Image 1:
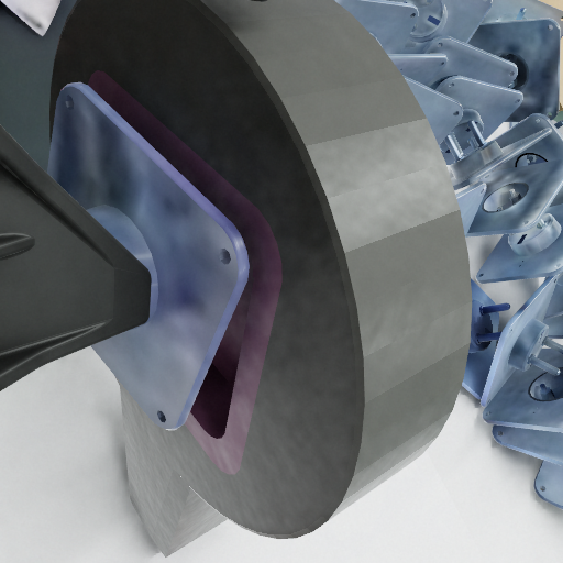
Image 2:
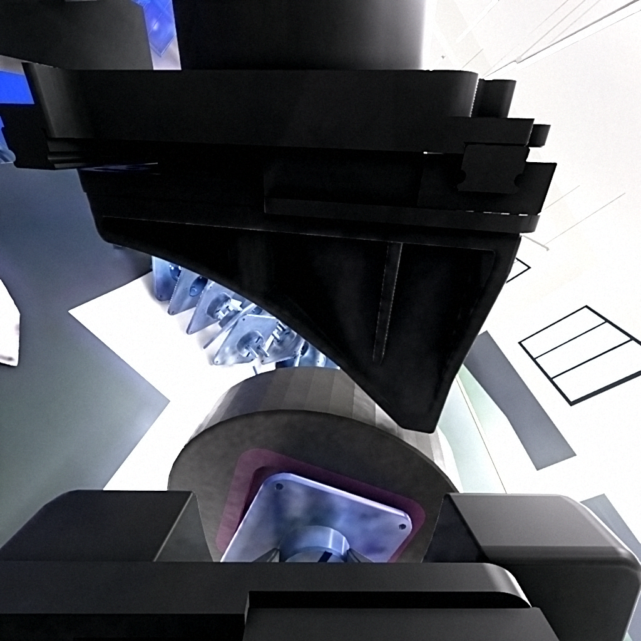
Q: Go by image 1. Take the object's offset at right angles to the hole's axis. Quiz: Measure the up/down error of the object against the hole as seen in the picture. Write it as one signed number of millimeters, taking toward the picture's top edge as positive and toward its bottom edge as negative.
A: +6.1 mm
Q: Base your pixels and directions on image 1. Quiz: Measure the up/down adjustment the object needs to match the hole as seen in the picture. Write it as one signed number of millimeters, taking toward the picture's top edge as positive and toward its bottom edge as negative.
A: -6.1 mm
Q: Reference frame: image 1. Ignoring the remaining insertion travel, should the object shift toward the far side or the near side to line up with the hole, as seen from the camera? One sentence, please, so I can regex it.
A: It should shift toward the far side.
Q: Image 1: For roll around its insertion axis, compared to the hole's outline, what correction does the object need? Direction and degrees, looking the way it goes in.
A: Counterclockwise 8°
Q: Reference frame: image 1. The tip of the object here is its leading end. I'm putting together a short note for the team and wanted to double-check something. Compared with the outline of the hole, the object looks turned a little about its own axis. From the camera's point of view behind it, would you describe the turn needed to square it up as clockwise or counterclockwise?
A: Counterclockwise
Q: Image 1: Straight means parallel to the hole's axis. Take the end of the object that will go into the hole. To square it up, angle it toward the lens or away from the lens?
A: Toward the lens
